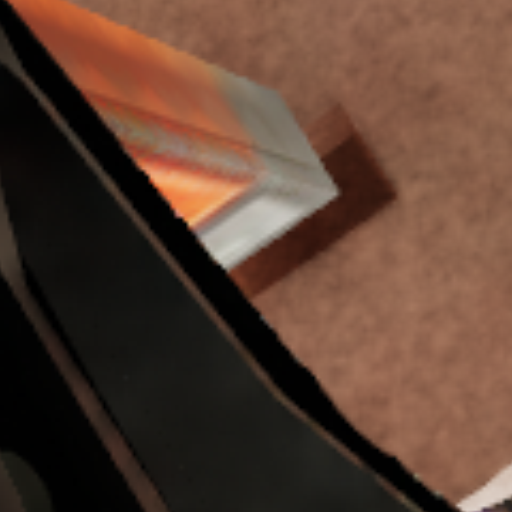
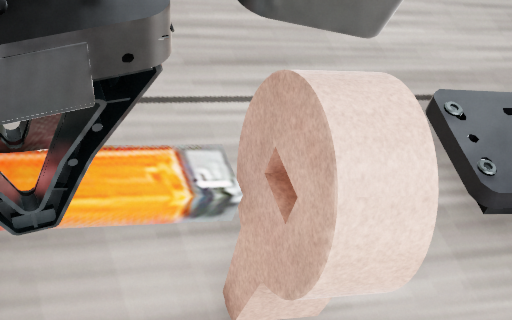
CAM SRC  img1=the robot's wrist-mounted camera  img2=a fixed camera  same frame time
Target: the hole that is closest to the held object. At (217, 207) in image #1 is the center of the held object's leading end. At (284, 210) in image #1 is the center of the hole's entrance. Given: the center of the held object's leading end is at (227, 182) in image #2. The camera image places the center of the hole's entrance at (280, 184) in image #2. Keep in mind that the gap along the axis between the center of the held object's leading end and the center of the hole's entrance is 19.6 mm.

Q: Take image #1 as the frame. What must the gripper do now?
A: Move the held object 2 mm toward the top of the picture and 2 mm to the far side. Then push it straight in.
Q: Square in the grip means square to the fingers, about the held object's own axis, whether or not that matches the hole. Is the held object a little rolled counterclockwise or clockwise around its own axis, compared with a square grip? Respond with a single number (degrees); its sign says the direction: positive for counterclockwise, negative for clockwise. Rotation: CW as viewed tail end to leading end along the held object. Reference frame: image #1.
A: 0.5
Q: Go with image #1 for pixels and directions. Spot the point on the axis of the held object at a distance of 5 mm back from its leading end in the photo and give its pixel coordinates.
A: (195, 202)
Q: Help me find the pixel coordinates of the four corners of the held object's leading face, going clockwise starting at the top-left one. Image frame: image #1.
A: (103, 218), (278, 92), (339, 193), (155, 319)
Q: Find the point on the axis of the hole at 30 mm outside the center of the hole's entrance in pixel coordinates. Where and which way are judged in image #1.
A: (161, 171)
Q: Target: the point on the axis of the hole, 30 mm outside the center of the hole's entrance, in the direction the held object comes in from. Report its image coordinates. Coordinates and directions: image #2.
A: (194, 187)
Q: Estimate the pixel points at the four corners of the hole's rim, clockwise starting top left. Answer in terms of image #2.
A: (275, 146), (297, 197), (285, 224), (264, 173)
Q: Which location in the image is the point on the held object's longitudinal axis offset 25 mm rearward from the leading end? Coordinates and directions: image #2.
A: (152, 184)
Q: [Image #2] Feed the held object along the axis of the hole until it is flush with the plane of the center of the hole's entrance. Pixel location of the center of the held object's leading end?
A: (282, 180)
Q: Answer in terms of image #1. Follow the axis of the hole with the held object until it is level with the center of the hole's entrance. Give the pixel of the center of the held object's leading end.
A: (292, 228)
